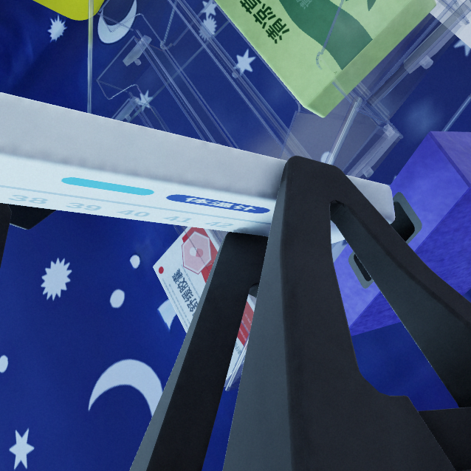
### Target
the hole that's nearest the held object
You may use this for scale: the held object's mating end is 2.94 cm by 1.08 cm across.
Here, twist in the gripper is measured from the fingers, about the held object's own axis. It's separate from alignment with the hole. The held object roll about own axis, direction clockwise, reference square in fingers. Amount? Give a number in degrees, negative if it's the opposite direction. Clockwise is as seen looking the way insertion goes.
+18.2
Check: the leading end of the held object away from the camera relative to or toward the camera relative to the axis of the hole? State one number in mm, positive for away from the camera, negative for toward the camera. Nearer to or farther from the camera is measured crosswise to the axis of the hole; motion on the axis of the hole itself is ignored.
-9.3
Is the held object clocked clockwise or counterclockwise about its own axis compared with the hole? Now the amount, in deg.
Clockwise, 21.6°
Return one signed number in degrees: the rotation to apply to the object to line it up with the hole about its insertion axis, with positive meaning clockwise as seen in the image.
-21.6
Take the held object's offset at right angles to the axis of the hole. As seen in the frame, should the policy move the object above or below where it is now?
Below
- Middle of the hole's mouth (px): (382, 244)
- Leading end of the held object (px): (363, 218)
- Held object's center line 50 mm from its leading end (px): (198, 189)
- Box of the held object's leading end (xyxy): [333, 188, 398, 241]
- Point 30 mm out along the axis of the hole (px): (301, 256)
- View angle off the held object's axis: 49.8°
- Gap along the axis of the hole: 13.6 mm
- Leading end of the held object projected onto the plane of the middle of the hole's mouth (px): (398, 214)
